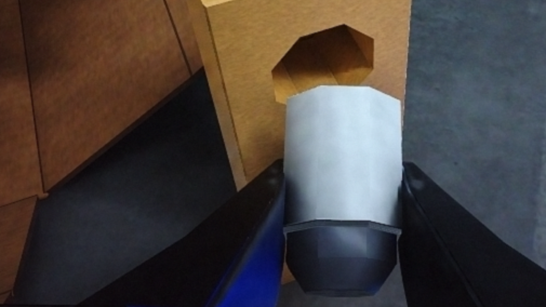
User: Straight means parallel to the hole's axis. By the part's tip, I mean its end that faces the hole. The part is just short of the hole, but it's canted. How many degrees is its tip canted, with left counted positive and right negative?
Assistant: -28°

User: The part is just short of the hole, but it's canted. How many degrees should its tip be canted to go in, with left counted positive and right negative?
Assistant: +28°

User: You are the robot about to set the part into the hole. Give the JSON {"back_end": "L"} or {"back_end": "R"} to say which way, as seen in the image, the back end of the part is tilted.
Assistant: {"back_end": "L"}

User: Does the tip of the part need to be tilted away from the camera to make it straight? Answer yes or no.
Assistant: yes

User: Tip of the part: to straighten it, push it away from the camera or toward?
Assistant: Away
